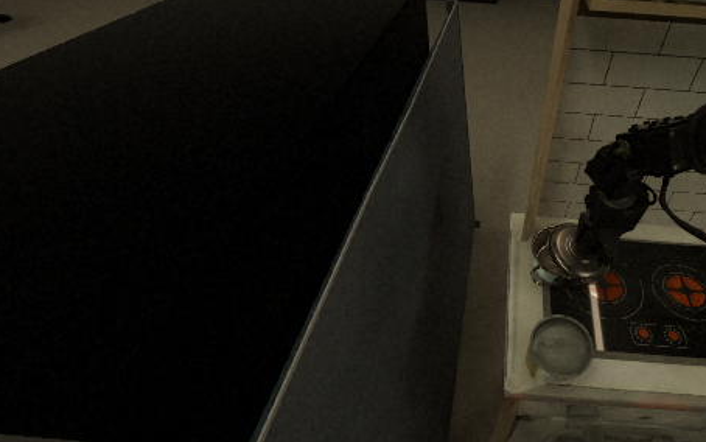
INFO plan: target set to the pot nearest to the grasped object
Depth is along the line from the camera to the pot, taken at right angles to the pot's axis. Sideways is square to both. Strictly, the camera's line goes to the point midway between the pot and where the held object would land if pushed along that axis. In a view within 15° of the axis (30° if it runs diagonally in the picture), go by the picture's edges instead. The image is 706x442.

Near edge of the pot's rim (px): (558, 275)
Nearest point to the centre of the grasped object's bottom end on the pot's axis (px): (570, 241)
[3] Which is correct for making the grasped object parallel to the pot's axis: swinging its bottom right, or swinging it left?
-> Right
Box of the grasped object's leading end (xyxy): [546, 223, 610, 283]
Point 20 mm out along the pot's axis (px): (570, 240)
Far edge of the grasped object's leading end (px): (587, 228)
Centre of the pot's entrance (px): (567, 249)
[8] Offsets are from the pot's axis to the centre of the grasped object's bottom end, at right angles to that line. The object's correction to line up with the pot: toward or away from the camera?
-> Away
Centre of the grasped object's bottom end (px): (579, 251)
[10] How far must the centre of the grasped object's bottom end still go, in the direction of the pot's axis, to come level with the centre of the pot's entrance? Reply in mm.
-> Unclear from this far: about 0 to 31 mm. A closer look would help.
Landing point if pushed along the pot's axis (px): (576, 259)
